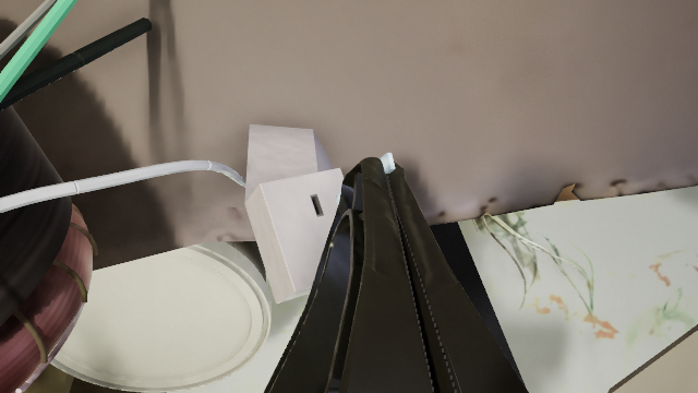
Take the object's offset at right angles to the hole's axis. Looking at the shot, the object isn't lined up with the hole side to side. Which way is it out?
Right
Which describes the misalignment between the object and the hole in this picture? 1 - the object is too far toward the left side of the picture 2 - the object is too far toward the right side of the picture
2
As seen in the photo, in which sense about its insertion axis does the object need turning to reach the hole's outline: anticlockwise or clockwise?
anticlockwise
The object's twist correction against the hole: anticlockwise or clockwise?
The twist correction is anticlockwise.
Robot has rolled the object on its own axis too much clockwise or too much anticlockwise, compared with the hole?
clockwise
